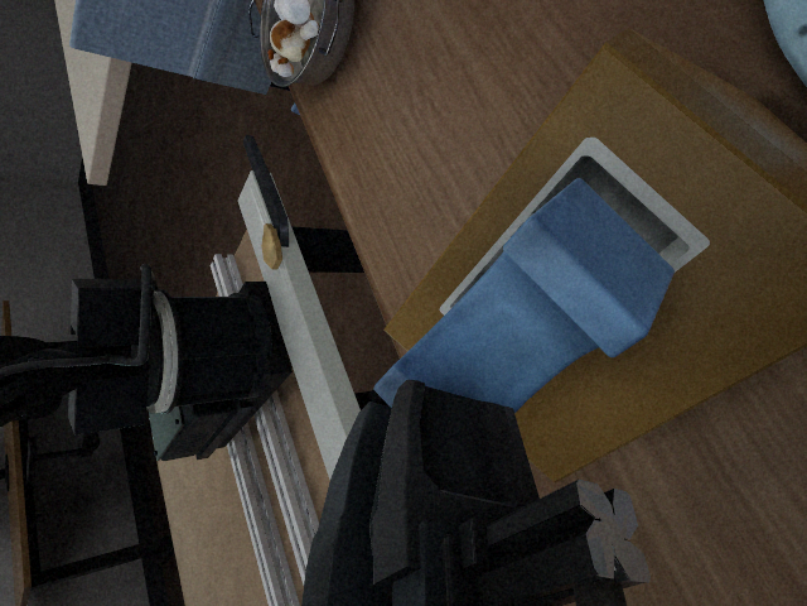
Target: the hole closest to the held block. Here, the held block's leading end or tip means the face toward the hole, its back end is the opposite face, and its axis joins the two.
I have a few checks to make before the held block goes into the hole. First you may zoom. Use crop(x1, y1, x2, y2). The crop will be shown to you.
crop(360, 50, 790, 480)
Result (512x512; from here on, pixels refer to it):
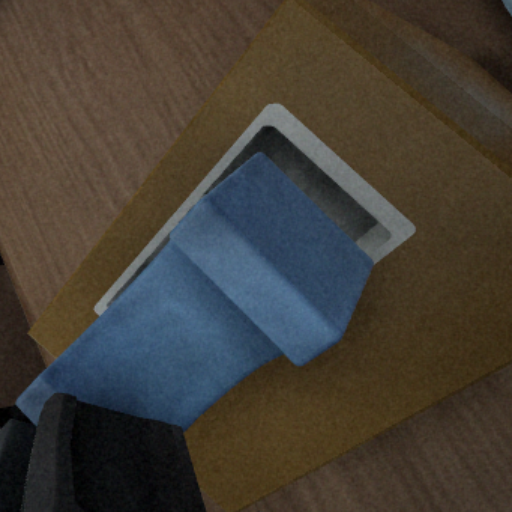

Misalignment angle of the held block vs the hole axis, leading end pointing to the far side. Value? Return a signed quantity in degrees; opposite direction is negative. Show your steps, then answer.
Leading end at [208, 305]
30 mm back along its center line: [156, 377]
If it were straight, that would be at [153, 388]
The difference has a component of 10.6 px to the near side
At about 4.09 px/mm, that's 10.6 / 4.09 = 2.6 mm
Its back end leans asin(2.6 / 30) = 5° that way, so its leading end points to the far side
Answer: 5

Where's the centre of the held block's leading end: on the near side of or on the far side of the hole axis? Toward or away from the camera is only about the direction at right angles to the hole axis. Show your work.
Leading end at [208, 305], hole at [227, 276]
Gap along the axis ≈ 21.3 mm
Pushed straight in, it lands at [237, 261]
Its miss has a component of 18.1 px to the near side
Scale that way ≈ 3.65 px/mm
Offset = 18.1 / 3.65 = 5.0 mm
Answer: Near side

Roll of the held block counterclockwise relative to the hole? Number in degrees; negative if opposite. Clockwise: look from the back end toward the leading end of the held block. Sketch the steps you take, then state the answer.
Across its leading end, its midline runs from [157, 258] to [259, 353]
Matched to the hole, that would run from [156, 259] to [260, 353]
So it's rolled about 1° clockwise
Answer: -1

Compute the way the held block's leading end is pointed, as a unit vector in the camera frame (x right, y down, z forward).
[0.49, -0.42, 0.77]

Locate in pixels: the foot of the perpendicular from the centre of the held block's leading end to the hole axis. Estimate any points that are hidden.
[197, 321]

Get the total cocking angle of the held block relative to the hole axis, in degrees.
5°
